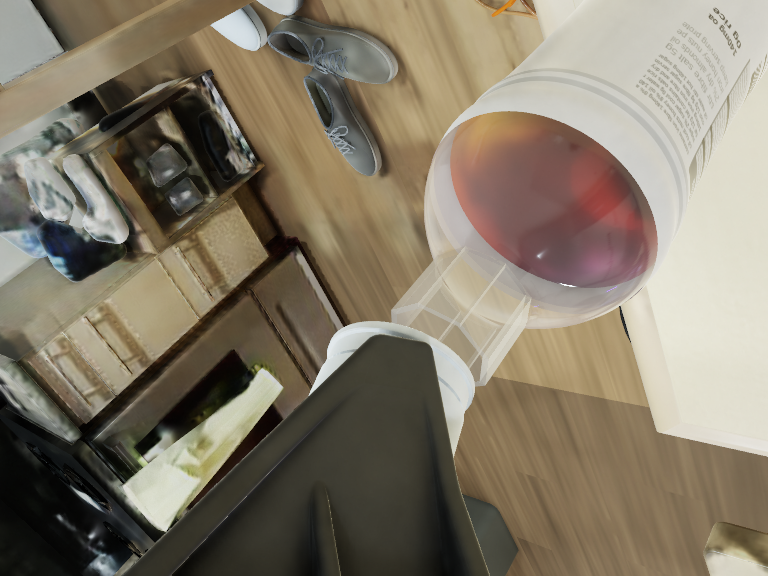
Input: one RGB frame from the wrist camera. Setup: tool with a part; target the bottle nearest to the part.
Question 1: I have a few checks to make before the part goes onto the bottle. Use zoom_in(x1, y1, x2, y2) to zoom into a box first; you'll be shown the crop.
zoom_in(290, 240, 540, 490)
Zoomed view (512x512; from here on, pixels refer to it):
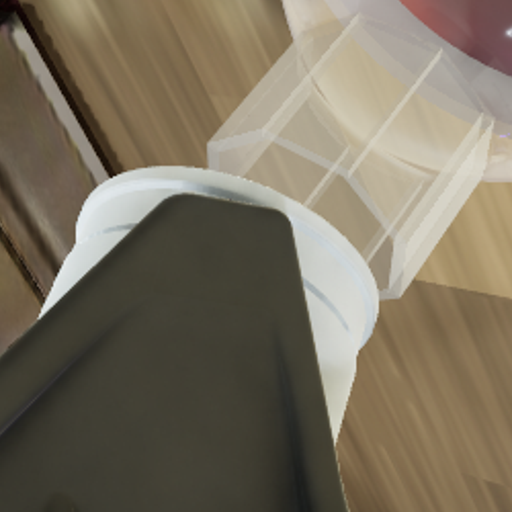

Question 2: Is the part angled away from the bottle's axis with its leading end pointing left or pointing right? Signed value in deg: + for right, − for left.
-15

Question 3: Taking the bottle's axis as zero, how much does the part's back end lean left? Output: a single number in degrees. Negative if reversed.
-15

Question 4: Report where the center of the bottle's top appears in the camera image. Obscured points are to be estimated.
(301, 220)

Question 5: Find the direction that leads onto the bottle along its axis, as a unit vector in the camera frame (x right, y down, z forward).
[0.57, -0.63, 0.53]

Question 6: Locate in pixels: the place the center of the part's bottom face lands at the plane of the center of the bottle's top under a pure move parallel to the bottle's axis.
(281, 199)

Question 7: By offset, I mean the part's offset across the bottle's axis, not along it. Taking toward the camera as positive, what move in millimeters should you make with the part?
-1 mm

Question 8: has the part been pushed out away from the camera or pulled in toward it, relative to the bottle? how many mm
pulled in toward the camera, 1 mm

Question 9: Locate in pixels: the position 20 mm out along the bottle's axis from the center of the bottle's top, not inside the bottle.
(194, 356)

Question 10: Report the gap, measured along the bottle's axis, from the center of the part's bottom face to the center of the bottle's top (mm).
10

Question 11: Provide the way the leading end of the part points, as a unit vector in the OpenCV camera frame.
[0.32, -0.73, 0.61]

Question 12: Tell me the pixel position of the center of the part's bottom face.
(227, 266)
